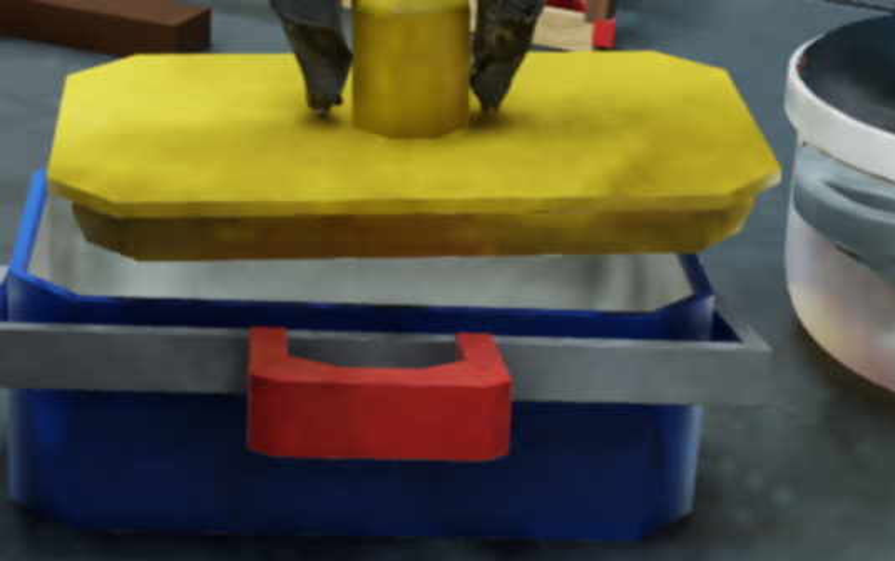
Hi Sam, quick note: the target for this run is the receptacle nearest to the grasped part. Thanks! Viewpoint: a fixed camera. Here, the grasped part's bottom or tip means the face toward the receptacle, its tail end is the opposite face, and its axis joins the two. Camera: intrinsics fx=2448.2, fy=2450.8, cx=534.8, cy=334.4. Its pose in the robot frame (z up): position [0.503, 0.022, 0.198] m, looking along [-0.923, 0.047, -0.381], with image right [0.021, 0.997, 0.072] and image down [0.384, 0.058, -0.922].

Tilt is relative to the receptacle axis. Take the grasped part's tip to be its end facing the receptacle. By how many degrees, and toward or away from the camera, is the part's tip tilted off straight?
2 degrees, away from the camera.
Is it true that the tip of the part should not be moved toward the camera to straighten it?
No
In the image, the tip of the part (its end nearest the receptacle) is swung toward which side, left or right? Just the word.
right
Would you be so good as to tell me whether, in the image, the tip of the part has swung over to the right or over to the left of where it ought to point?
It has swung 3° over to the right.
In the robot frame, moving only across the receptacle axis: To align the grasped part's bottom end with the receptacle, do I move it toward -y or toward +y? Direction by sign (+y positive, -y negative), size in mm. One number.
-8.3
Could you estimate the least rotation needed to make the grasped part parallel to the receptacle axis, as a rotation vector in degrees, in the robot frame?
[-3, -2, 0]
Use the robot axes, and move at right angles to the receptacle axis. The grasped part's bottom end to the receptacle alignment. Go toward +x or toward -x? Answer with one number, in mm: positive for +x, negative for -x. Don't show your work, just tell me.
-8.3
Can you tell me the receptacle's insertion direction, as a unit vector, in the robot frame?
[0.00, 0.00, -1.00]
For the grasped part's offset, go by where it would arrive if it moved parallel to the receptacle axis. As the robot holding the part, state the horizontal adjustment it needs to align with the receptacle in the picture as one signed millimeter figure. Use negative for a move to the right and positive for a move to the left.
+8.2 mm
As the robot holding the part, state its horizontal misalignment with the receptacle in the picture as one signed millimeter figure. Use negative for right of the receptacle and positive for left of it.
-8.2 mm
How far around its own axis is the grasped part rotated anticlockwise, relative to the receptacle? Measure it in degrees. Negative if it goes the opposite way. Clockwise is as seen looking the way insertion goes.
+1
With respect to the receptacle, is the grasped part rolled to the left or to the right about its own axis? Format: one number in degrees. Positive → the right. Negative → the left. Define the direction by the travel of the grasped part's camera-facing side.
+1
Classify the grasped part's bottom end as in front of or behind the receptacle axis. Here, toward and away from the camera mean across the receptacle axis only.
in front
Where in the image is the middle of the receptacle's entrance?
(361, 230)
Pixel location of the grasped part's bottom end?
(409, 188)
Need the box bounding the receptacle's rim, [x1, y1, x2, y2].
[16, 155, 709, 313]
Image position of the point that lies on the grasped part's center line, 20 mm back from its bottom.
(410, 81)
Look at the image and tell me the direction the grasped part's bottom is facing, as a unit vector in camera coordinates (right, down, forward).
[-0.03, 0.91, 0.41]
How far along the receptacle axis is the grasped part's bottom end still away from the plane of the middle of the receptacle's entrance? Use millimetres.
11.4 mm
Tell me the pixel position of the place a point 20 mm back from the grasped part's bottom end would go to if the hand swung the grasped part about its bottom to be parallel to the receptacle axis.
(415, 80)
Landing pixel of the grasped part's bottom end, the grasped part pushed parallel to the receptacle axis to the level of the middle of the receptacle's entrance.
(406, 248)
